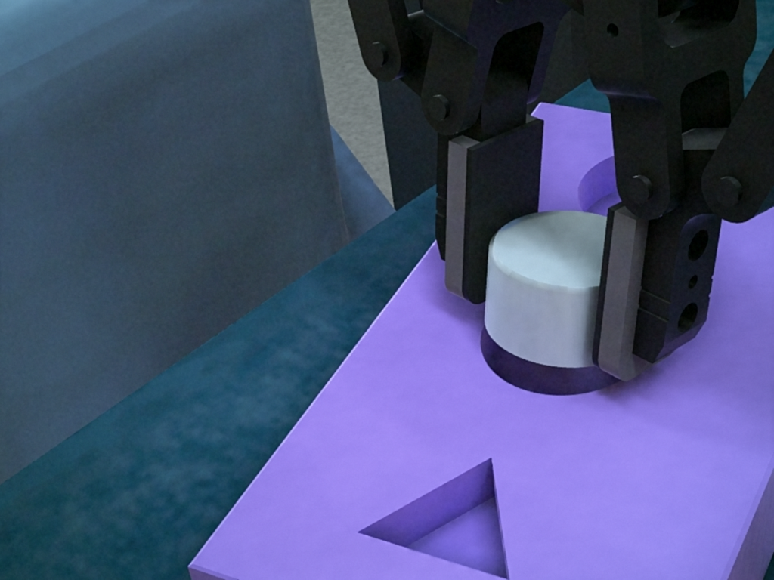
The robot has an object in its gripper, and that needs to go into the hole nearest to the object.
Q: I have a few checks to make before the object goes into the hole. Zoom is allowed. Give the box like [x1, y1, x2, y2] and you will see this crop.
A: [410, 180, 760, 530]
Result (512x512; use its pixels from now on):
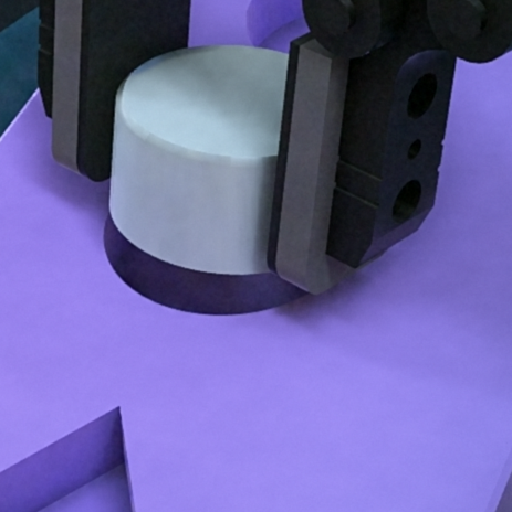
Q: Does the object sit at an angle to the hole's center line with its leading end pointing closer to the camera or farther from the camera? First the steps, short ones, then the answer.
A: If it were straight, the object would be seen about 50° from end-on
It's seen about 58° from end-on
Its rear end leans 58 - 50 = 8° farther from the camera, so its leading end points closer to the camera
Answer: closer
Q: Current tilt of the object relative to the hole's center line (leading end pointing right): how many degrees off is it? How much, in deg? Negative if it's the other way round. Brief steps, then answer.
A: Leading end at (225, 208)
10 mm back along its center line: (231, 149)
If it were straight, that would be at (223, 154)
The difference has a component of 8.5 px right
At about 7.1 px/mm, that's 8.5 / 7.1 = 1.2 mm
Its rear end leans asin(1.2 / 10) = 7° that way, so its leading end points left
Answer: -7
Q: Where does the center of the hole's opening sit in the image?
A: (227, 228)
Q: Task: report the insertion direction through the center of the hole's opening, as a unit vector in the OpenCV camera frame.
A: [0.11, 0.78, 0.62]
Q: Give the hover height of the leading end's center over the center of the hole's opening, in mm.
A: 3.8 mm
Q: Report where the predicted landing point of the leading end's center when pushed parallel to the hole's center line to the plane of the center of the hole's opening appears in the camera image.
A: (226, 228)
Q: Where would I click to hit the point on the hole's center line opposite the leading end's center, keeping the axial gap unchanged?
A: (226, 208)
